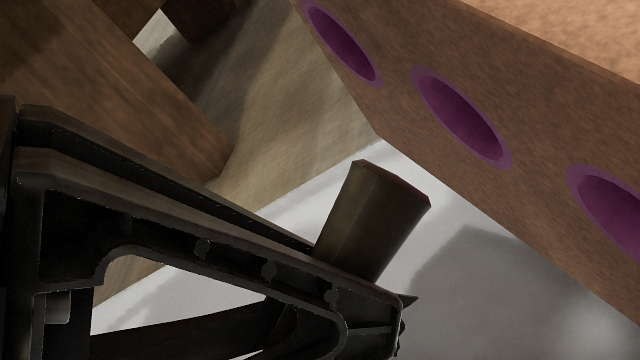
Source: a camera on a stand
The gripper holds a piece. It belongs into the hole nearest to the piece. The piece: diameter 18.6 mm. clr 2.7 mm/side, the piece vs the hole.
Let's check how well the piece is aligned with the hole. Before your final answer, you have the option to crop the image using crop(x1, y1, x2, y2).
crop(190, 20, 530, 360)
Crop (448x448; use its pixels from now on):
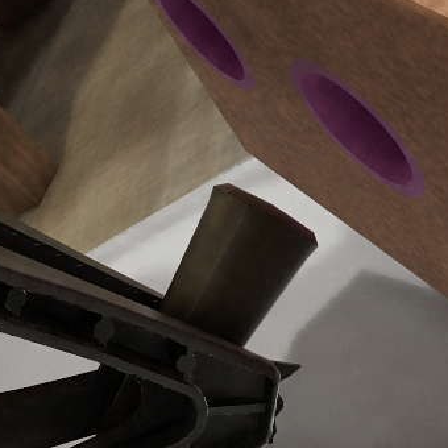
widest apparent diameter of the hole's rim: 155 px
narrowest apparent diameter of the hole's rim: 42 px
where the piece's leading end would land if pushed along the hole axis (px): [353, 126]

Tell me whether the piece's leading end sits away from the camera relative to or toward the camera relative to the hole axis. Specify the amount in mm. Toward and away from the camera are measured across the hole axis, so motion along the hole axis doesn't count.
0 mm
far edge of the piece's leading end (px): [270, 203]
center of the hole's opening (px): [355, 129]
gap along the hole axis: 18 mm

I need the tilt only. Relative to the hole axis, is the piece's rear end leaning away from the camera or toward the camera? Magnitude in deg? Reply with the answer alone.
away, 8.5°

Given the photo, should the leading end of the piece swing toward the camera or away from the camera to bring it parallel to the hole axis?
away
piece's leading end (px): [272, 204]
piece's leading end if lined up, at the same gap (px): [274, 206]

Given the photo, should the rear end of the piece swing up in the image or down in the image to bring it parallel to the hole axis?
up

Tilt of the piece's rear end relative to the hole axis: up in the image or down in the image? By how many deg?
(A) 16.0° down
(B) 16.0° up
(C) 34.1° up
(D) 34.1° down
A
